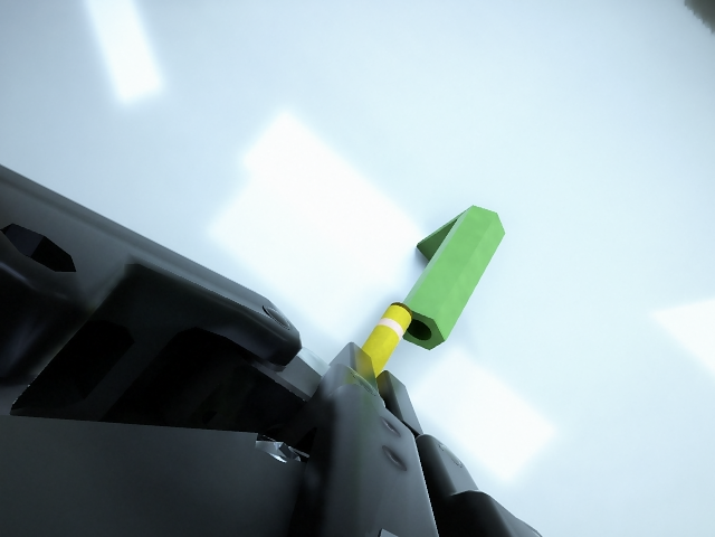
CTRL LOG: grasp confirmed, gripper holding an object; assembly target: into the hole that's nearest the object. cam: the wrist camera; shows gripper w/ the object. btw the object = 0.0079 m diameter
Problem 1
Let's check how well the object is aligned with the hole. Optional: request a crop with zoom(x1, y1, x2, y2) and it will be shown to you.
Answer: zoom(330, 230, 490, 390)
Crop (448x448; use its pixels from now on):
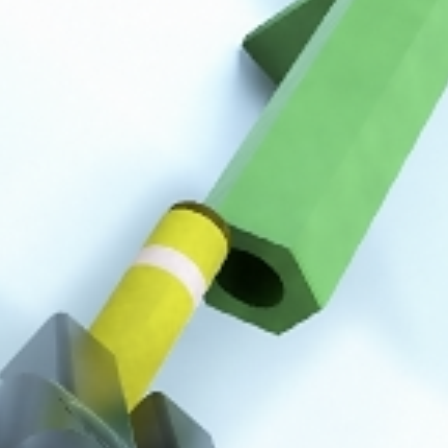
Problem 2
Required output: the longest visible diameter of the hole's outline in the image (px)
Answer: 83 px
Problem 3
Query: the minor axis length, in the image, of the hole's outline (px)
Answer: 47 px
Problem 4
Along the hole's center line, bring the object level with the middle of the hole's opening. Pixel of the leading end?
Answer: (210, 211)
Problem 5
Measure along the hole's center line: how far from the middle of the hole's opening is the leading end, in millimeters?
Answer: 2.4 mm
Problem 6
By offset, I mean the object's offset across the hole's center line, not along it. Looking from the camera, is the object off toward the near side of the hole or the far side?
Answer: Near side
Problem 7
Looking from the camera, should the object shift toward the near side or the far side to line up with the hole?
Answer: Far side
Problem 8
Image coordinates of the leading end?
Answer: (200, 226)
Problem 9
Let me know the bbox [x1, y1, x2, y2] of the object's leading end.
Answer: [168, 198, 233, 253]
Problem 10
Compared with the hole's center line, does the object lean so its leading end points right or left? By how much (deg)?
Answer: left, 1 deg
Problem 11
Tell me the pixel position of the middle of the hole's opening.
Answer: (246, 278)
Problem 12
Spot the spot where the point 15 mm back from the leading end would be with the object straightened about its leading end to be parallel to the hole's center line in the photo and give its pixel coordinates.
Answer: (133, 328)
